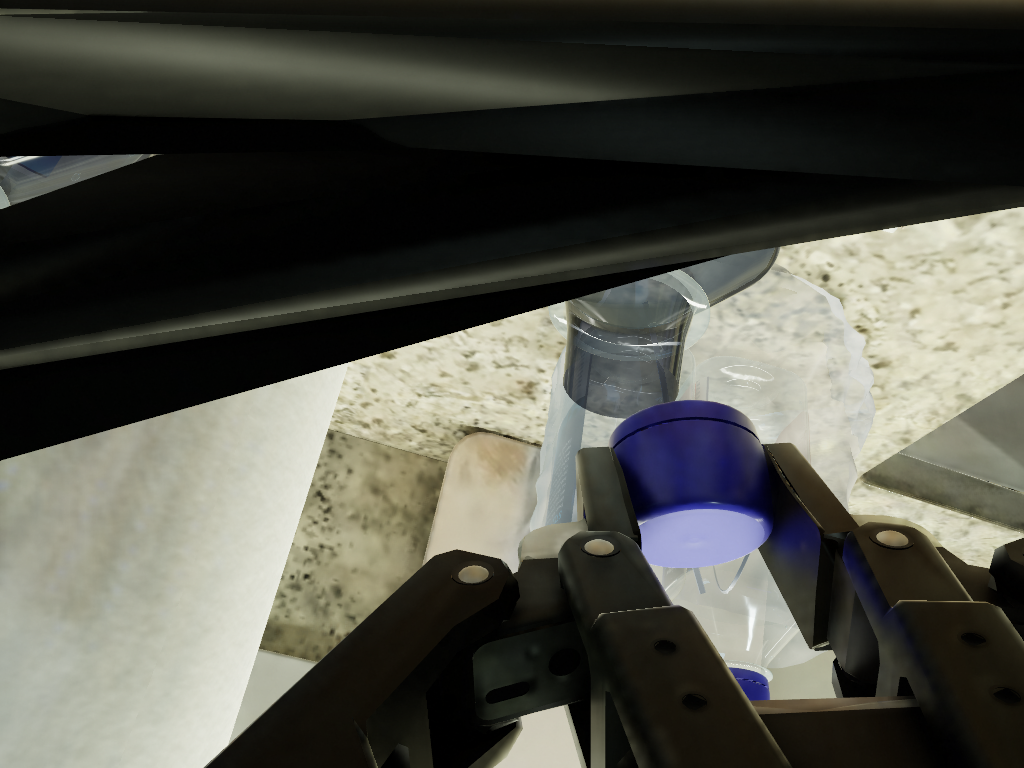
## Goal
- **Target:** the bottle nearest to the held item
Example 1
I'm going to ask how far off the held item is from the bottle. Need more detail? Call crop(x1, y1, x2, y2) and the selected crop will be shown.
crop(490, 250, 840, 600)
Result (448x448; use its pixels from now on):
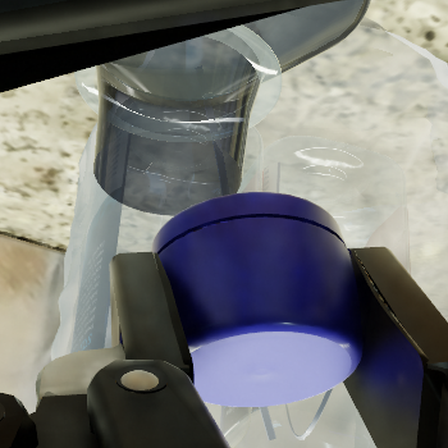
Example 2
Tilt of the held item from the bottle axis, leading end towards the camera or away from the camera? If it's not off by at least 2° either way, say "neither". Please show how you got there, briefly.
If it were straight, the held item would be seen about 60° from end-on
It's seen about 59° from end-on
Its back end leans 60 - 59 = 1° towards the camera, so its leading end points away from the camera
So: neither
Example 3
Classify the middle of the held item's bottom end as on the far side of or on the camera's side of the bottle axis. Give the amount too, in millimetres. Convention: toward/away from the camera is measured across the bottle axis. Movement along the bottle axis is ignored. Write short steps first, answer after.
Leading end at x=244, y=242, bottle at x=166, y=176
Gap along the axis ≈ 4.9 mm
Pushed straight on, it lands at x=245, y=215
Its miss has a component of 32.8 px away from the camera
Scale that way ≈ 3.48 px/mm
Offset = 32.8 / 3.48 = 9.4 mm
So: 9.4 mm to the far side
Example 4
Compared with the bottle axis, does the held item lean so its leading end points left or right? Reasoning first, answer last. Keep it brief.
Leading end at x=244, y=242
20 mm back along its center line: x=260, y=360
If it were straight, that would be at x=237, y=361
The difference has a component of 22.2 px right
At about 7.06 px/mm, that's 22.2 / 7.06 = 3.1 mm
Its back end leans asin(3.1 / 20) = 9° that way, so its leading end points left
So: left
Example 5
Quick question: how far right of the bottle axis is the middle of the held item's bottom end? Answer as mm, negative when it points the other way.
12.5
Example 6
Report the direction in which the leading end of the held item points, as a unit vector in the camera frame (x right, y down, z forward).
[0.00, -0.81, 0.58]
